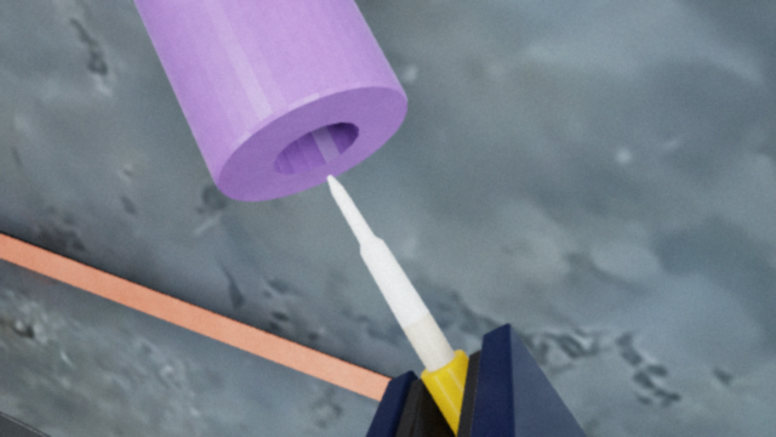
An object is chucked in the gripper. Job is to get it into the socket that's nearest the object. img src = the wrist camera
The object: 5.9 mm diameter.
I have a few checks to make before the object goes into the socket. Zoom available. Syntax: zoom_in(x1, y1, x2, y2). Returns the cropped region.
zoom_in(200, 60, 540, 400)
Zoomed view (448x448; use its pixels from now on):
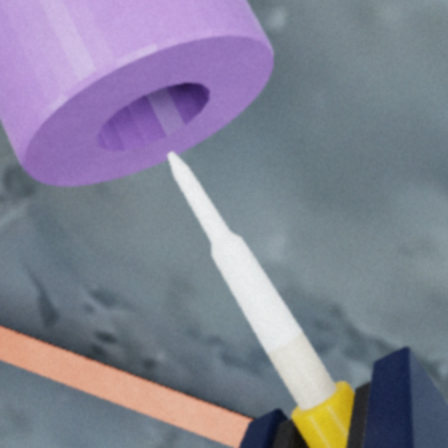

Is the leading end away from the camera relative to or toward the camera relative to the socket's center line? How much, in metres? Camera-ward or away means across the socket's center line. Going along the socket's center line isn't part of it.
0.0031 m toward

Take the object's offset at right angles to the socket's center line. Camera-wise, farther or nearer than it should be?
Nearer

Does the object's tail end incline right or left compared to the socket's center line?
Right

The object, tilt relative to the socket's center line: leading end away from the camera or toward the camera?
Toward
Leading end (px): (170,153)
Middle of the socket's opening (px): (154,118)
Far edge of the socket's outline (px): (163,137)
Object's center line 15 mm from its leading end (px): (255,294)
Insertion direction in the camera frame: [-0.45, -0.87, 0.22]
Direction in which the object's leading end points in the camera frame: [-0.52, -0.86, 0.03]
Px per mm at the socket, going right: 10.4
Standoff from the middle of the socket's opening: 0.0050 m
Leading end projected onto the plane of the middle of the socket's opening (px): (147,107)
